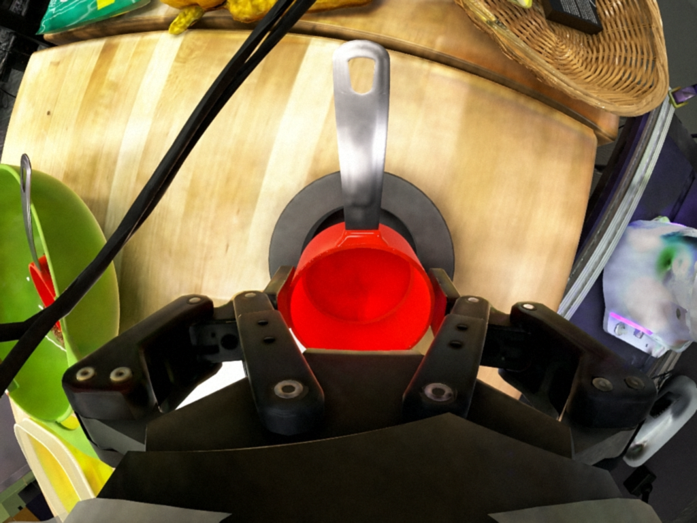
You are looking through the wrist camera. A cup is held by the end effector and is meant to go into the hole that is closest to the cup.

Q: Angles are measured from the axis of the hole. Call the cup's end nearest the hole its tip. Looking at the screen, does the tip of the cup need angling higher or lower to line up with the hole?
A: Lower

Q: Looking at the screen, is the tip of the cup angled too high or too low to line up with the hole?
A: Too high

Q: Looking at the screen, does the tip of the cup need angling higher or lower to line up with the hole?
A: Lower

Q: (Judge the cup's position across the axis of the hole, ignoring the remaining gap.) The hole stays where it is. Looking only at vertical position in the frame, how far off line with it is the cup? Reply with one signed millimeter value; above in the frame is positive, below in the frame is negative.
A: -4.3 mm

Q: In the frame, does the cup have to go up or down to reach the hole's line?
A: It has to go up in the frame.

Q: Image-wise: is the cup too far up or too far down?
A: Too far down

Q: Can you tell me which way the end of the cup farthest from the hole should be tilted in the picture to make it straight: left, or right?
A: Left
